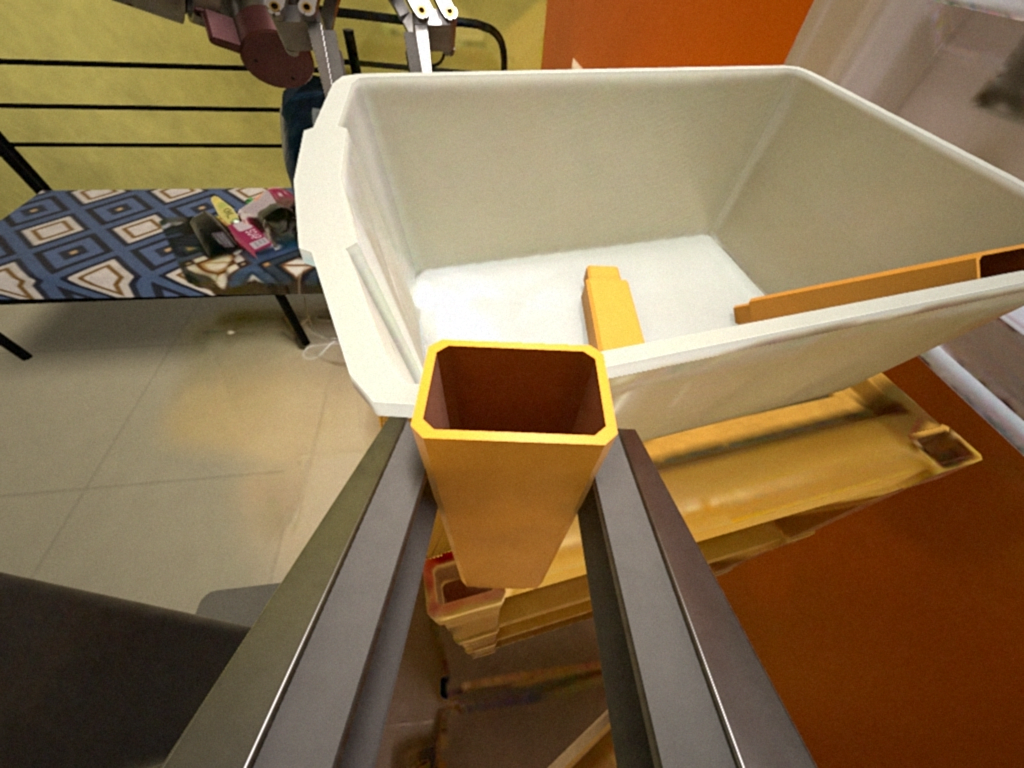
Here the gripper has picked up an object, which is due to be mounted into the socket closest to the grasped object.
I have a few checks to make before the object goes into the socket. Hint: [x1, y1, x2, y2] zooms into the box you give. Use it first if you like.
[400, 460, 620, 680]
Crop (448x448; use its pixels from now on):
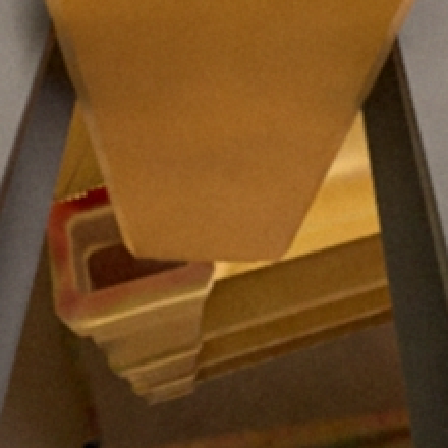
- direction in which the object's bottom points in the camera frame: [-0.04, 0.62, 0.78]
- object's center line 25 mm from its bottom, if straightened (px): (210, 195)
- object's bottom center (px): (207, 222)

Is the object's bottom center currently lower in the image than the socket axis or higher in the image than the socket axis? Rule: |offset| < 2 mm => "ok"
higher

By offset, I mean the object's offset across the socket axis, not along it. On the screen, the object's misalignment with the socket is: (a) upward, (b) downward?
(a) upward
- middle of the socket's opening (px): (129, 239)

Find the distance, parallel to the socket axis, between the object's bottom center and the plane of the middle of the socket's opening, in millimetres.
Unclear from nearly end-on: about 0 to 5 mm. A look from the side would help.
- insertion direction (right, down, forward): [-0.05, 0.62, 0.78]

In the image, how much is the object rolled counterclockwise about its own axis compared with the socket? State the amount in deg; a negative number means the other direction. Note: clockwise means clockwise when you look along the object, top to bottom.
-16

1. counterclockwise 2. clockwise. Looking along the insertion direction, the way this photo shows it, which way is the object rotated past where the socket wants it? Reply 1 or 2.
2
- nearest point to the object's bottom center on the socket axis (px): (128, 237)
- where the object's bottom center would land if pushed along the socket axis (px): (207, 224)
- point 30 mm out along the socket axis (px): (120, 208)

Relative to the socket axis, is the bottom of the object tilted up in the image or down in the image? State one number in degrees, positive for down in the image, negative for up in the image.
0
